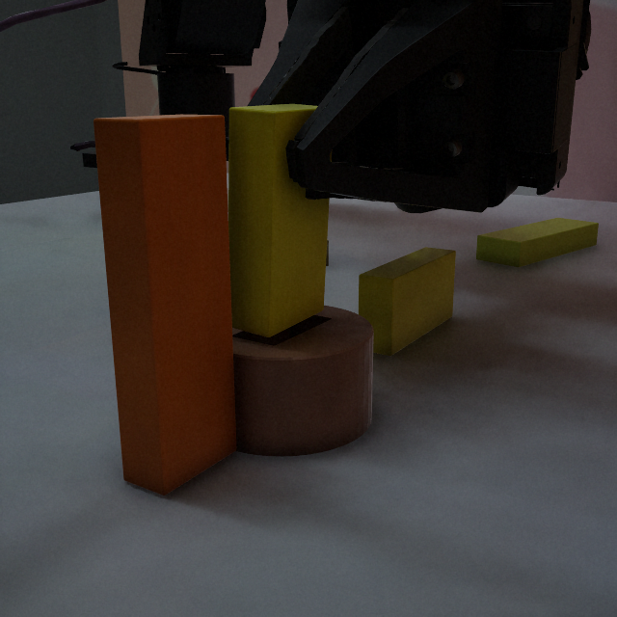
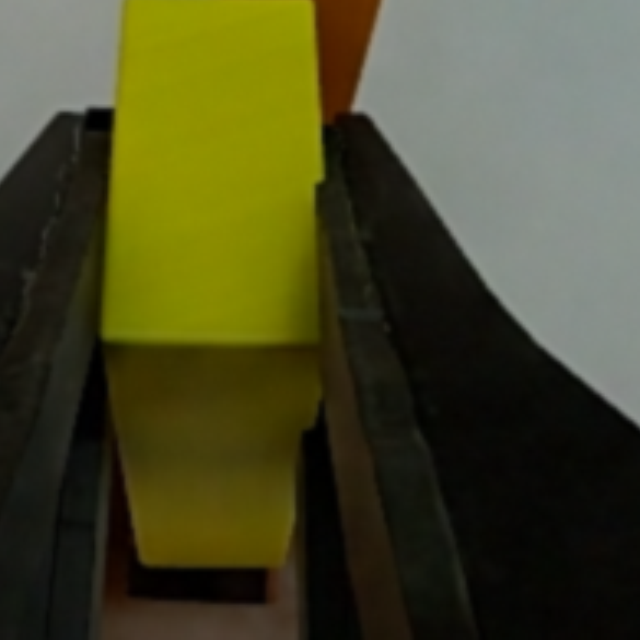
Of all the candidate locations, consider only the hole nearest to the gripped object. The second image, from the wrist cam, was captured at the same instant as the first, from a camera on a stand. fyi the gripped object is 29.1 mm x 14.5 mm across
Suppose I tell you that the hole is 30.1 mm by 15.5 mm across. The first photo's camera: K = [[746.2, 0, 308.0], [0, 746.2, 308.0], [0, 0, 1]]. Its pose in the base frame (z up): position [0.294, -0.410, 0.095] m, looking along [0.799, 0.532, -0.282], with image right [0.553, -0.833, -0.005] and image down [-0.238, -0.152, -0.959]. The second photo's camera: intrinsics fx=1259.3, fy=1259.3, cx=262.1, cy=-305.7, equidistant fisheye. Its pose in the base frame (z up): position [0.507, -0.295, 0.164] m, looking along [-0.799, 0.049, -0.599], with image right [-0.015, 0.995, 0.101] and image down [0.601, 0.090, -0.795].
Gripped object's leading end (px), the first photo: (277, 318)
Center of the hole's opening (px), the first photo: (283, 327)
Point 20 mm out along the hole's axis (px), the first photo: (282, 260)
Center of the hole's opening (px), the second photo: (207, 472)
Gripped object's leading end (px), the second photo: (212, 442)
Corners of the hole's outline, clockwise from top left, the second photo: (143, 345), (280, 354), (277, 605), (125, 597)
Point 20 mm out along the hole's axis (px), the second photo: (220, 411)
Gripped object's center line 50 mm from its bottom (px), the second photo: (216, 218)
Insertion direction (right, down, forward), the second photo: [-0.10, 0.79, 0.60]
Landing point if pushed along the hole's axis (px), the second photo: (210, 451)
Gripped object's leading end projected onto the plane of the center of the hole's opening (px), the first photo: (277, 329)

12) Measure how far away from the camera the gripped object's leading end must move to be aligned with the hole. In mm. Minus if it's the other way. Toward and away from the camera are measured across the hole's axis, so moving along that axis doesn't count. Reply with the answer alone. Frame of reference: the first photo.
2

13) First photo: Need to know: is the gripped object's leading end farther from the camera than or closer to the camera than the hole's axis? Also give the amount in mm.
Closer, 2 mm

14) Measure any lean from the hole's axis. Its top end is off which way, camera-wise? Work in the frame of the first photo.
Toward the camera.

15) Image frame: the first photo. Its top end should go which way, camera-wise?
Away from the camera.

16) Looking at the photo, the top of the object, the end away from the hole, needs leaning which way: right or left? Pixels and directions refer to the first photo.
left

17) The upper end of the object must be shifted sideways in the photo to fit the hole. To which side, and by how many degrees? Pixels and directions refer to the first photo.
Left, 3°

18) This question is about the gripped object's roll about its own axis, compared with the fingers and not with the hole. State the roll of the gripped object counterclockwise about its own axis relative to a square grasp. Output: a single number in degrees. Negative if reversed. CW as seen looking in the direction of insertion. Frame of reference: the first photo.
1

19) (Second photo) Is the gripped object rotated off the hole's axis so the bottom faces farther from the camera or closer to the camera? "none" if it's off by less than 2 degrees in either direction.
none
